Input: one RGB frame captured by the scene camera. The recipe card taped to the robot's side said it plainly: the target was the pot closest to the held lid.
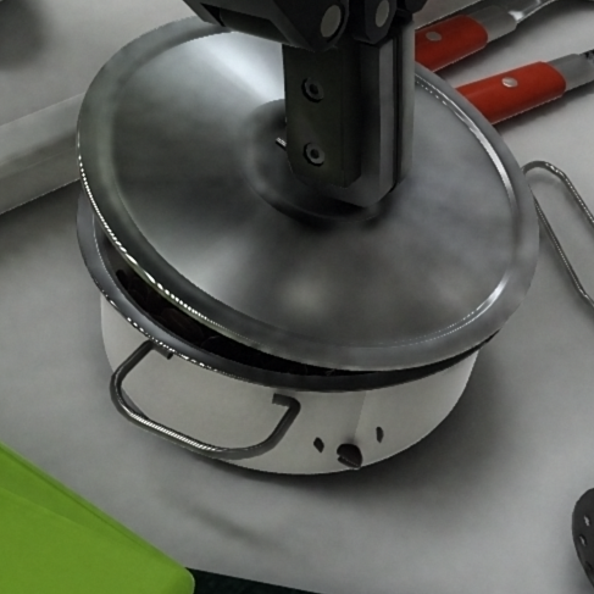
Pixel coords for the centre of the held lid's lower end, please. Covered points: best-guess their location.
(317, 177)
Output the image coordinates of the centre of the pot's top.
(307, 221)
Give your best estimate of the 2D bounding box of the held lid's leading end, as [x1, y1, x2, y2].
[75, 17, 536, 373]
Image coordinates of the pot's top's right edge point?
(529, 256)
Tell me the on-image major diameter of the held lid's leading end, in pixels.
482
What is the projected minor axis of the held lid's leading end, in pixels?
326
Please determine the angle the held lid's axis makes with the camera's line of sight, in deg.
47
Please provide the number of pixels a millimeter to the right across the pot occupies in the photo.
4.5
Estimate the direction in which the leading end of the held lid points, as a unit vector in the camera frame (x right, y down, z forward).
[-0.35, 0.65, 0.67]
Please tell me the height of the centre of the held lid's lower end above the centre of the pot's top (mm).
18
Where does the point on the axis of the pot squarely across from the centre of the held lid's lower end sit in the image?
(317, 157)
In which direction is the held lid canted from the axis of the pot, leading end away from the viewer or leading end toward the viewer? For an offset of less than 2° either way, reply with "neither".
Away
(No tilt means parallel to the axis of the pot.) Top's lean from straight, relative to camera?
5° toward the camera.
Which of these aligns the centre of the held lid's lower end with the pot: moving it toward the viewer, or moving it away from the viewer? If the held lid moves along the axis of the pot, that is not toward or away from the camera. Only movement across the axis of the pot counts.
Away
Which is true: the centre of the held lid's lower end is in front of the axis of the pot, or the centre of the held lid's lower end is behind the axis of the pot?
In front
